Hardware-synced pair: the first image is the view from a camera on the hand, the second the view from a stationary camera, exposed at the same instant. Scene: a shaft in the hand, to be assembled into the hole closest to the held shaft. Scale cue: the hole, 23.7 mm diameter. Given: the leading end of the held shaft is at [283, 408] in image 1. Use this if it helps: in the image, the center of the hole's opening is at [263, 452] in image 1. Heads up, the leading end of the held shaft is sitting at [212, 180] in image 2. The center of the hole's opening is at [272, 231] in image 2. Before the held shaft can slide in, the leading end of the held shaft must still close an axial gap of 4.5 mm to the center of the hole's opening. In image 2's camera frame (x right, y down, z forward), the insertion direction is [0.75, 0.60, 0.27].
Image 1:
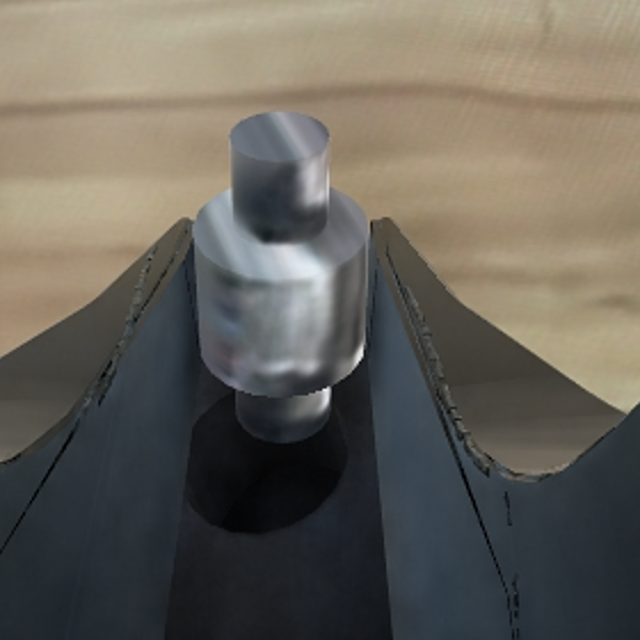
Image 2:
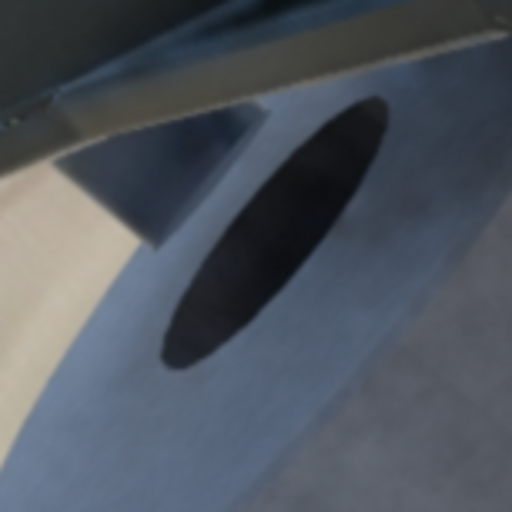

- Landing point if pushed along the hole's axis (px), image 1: [290, 427]
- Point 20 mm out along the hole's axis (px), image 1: [228, 362]
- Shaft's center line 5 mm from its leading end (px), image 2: [157, 135]
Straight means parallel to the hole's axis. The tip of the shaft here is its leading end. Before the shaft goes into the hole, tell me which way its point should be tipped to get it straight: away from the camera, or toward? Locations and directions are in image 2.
Away
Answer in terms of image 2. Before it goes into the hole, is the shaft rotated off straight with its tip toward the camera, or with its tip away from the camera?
It's rotated with its tip toward the camera.
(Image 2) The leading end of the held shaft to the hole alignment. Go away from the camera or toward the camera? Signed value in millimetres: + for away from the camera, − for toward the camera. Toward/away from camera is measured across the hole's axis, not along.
-5.1
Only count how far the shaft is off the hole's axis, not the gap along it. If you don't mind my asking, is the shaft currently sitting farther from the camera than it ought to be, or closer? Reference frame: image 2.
farther
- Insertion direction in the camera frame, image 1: [0.19, 0.77, 0.61]
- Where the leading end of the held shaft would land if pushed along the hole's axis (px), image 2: [260, 219]
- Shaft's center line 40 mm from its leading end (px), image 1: [279, 158]
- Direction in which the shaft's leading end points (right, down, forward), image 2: [0.77, 0.64, 0.00]
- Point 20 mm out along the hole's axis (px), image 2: [43, 47]
